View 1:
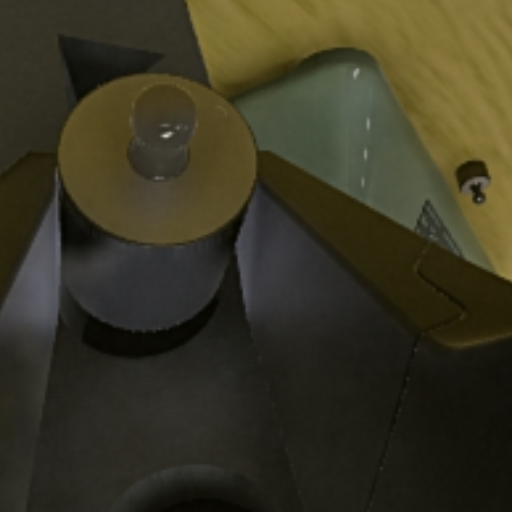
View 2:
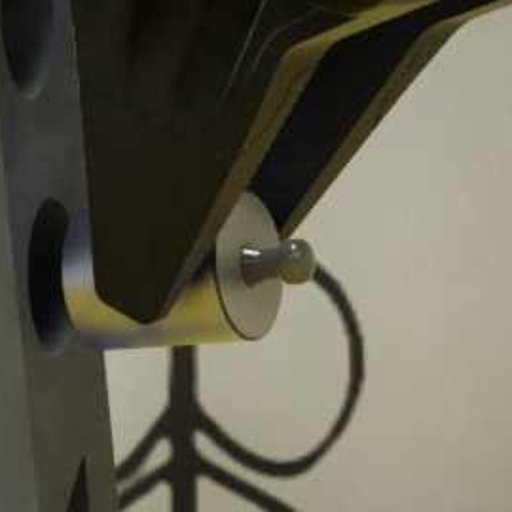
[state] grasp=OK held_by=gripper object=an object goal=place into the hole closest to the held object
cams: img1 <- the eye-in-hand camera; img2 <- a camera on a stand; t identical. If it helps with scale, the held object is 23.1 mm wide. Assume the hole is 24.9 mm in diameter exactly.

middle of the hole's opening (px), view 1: (138, 279)
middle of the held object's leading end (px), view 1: (142, 253)
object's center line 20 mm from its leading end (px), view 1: (153, 183)
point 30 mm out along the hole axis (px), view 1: (105, 166)
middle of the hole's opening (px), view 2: (53, 276)
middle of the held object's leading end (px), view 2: (97, 277)
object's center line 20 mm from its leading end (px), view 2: (210, 268)
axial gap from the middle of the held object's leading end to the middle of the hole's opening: 7.7 mm
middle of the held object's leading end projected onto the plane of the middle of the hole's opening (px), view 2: (50, 278)
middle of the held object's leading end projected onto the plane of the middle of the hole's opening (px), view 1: (148, 278)
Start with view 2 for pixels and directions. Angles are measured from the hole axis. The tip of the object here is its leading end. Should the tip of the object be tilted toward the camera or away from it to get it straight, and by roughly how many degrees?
Toward the camera, 11°
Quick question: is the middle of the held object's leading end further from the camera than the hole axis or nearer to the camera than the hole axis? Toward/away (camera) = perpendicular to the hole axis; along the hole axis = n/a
nearer
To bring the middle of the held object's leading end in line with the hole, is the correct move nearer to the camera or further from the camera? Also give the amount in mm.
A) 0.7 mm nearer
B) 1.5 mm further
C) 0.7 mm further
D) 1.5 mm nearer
B
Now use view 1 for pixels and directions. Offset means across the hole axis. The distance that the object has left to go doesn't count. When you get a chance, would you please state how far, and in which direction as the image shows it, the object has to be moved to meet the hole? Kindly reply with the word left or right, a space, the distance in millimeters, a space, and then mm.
left 1.5 mm
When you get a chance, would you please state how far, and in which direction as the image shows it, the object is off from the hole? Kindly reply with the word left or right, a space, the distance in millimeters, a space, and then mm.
right 1.5 mm
